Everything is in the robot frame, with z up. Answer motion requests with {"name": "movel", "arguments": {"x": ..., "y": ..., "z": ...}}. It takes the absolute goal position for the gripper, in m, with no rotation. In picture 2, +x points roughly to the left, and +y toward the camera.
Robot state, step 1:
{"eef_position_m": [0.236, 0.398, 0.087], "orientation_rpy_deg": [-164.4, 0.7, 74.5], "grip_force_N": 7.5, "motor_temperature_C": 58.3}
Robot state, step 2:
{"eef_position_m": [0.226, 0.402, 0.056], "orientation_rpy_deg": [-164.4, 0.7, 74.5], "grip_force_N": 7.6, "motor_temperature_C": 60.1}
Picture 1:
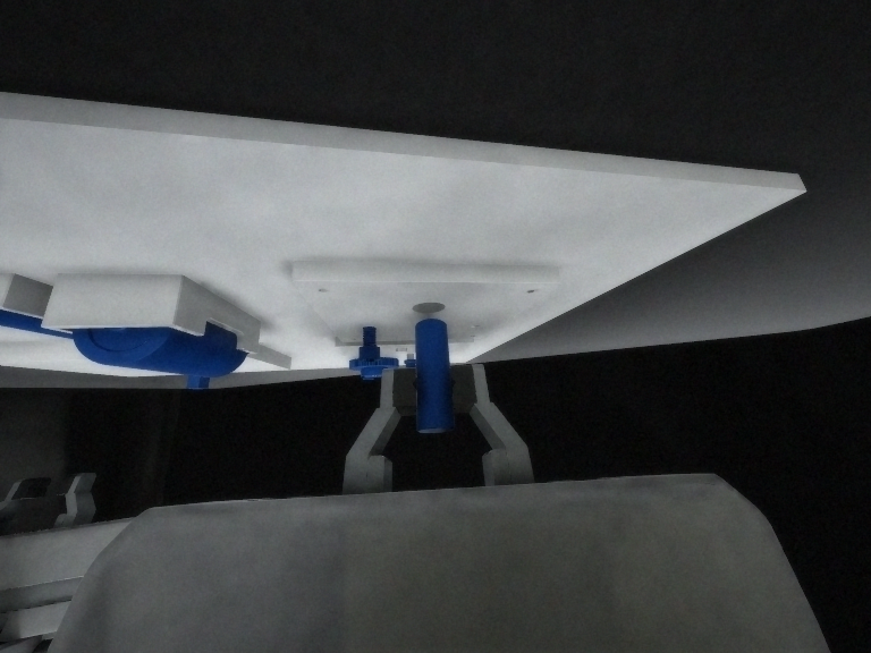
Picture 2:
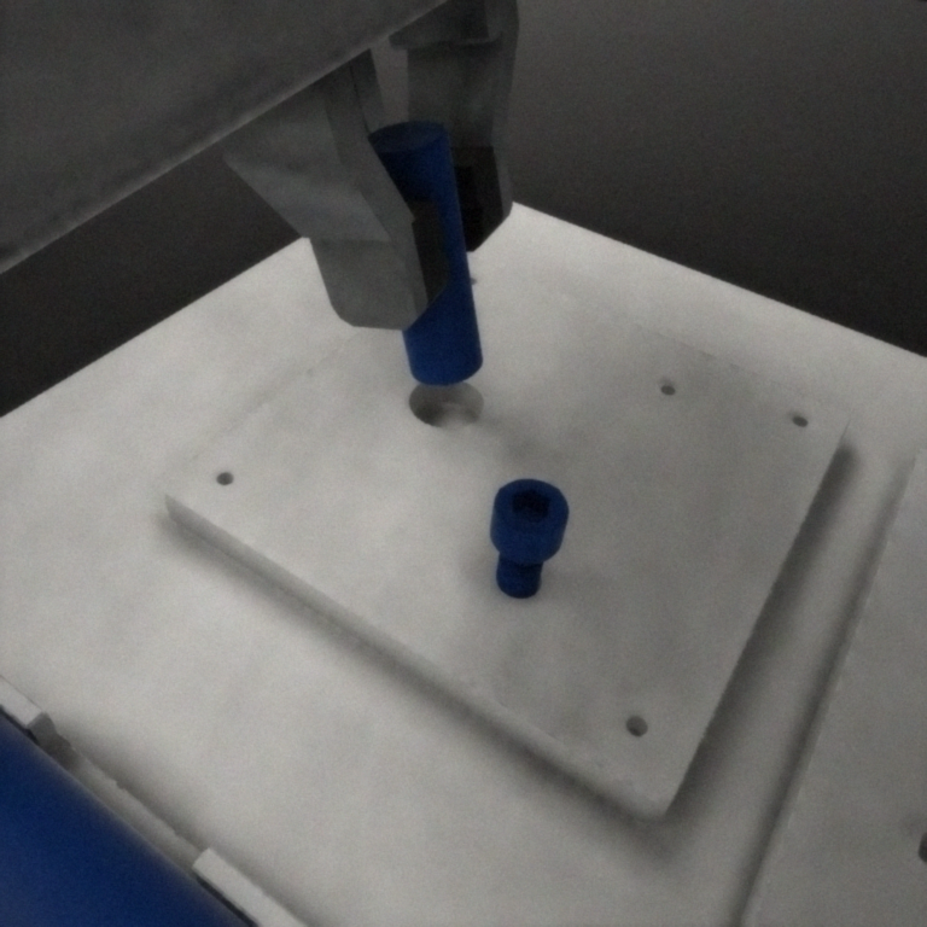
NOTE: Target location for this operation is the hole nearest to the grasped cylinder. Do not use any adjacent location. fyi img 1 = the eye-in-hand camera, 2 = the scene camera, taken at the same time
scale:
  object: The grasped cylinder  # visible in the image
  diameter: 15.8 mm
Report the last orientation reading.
[-164.4, 0.7, 74.5]
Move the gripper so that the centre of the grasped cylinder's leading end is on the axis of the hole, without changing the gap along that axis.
{"name": "movel", "arguments": {"x": 0.225, "y": 0.403, "z": 0.056}}
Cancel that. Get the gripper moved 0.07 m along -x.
{"name": "movel", "arguments": {"x": 0.156, "y": 0.402, "z": 0.056}}
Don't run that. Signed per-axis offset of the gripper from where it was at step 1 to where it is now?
[-0.010, 0.004, -0.031]
